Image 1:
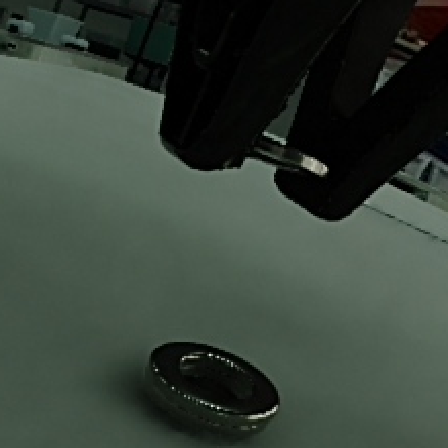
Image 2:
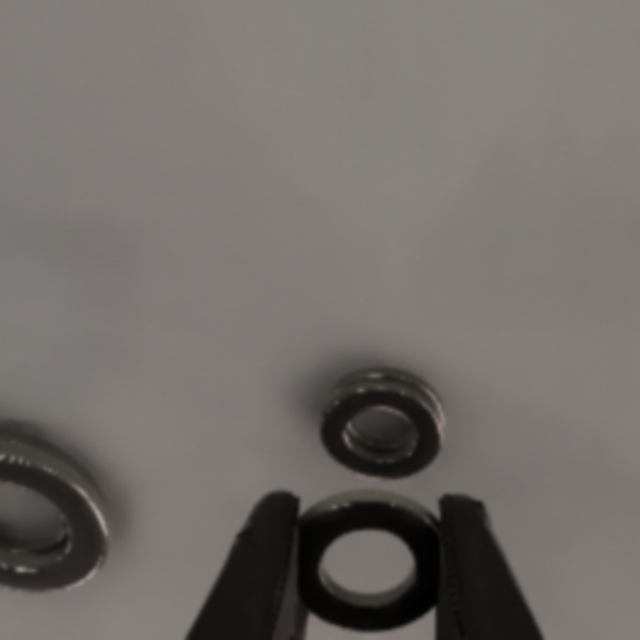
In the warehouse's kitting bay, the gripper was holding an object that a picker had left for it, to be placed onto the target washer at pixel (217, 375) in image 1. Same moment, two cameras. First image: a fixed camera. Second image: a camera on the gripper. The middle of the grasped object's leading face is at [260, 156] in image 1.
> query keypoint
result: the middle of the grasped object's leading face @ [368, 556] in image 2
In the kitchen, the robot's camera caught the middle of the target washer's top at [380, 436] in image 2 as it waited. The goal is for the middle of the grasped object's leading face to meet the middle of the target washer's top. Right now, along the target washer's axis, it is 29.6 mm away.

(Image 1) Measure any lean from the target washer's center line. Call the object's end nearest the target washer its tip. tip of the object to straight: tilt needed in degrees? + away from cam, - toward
+9°
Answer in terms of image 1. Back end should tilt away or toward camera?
toward
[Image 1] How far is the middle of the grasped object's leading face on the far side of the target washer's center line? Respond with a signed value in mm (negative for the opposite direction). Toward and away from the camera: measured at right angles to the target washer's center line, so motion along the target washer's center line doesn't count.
9
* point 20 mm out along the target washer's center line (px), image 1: [270, 246]
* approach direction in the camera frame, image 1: [-0.37, 0.84, 0.39]
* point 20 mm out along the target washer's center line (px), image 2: [369, 548]
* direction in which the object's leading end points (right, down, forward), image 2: [0.01, -0.31, 0.95]
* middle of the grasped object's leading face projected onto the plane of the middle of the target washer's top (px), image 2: [384, 382]
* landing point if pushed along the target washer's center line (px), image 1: [190, 336]
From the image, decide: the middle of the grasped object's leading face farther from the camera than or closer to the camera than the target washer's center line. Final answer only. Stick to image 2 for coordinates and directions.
closer
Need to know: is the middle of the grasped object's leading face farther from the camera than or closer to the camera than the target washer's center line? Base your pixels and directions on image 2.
closer
